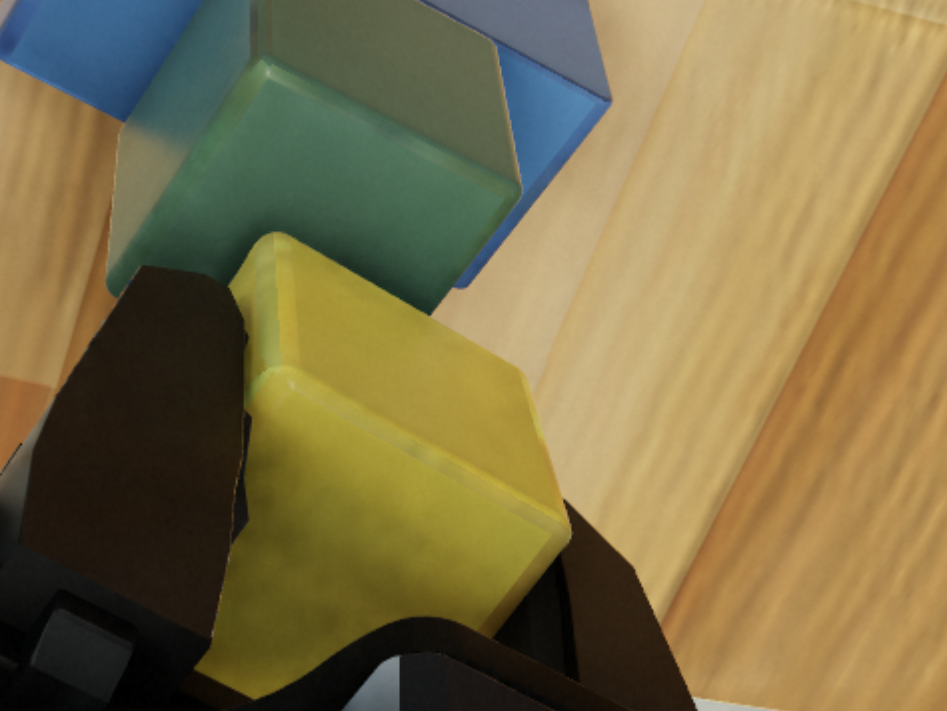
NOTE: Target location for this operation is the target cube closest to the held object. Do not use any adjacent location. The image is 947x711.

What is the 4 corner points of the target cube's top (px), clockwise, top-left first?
(258, 57), (530, 195), (358, 418), (98, 297)
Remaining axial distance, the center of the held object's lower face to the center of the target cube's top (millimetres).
9.1 mm
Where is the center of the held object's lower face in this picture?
(315, 421)
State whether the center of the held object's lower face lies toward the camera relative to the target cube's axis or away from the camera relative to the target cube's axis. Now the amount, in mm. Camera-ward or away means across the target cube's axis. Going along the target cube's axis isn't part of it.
away, 13.6 mm
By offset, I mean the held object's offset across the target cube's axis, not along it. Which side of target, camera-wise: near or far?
Far.
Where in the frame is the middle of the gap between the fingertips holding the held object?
(315, 491)
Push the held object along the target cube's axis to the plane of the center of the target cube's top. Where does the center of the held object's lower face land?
(313, 363)
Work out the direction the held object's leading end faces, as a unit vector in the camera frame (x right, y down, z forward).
[-0.02, -0.38, 0.92]
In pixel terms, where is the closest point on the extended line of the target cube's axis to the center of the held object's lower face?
(313, 303)
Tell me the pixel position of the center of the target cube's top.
(311, 247)
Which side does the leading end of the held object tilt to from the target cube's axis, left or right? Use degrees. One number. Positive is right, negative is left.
-2
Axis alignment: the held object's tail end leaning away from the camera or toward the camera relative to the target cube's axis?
toward
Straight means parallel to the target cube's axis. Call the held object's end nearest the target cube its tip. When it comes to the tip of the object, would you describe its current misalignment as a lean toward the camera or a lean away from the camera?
Away
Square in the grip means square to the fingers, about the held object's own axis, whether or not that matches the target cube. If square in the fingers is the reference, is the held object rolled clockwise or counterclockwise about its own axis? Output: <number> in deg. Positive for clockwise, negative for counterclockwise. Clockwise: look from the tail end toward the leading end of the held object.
+1
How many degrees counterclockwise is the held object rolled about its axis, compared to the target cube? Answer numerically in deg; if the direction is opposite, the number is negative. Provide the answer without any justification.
-2
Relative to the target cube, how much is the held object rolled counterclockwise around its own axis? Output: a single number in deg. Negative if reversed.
-2
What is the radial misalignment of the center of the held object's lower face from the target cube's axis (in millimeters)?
13.6 mm
